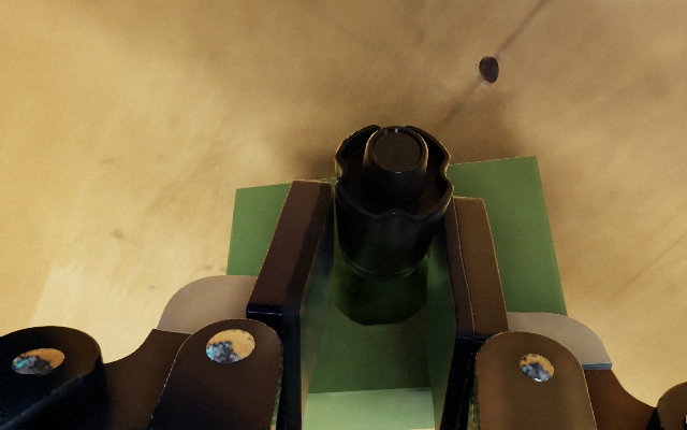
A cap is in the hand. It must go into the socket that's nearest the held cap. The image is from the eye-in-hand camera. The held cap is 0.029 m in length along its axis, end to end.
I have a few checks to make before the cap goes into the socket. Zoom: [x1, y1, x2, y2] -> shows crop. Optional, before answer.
[230, 100, 510, 380]
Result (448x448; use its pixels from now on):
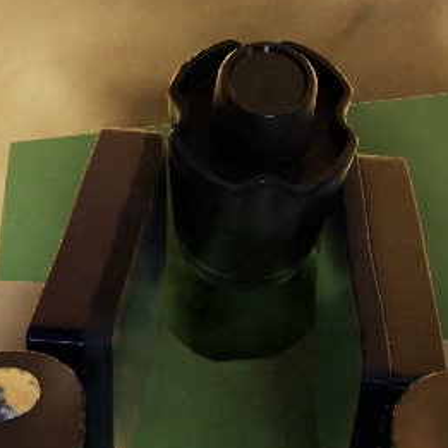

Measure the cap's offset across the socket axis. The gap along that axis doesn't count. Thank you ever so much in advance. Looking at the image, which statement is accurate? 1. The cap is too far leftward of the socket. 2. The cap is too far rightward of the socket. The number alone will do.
2

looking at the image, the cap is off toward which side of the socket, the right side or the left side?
the right side

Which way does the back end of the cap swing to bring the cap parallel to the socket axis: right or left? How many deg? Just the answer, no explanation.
Left, 12 degrees

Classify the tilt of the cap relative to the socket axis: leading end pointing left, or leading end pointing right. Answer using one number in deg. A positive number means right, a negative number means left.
-12

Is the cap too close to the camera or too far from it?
Too close

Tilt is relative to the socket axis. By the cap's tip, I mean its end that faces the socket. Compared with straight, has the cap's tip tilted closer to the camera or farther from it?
Farther from the camera.

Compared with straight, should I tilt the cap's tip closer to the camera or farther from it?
Closer to the camera.

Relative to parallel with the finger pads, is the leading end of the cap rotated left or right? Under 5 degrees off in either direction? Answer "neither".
neither
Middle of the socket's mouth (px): (241, 285)
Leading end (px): (242, 231)
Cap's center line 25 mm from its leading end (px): (264, 101)
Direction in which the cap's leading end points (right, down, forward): [-0.03, 0.52, 0.85]
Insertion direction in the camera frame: [0.19, 0.53, 0.82]
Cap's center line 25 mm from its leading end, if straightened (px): (203, 99)
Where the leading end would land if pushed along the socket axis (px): (258, 285)
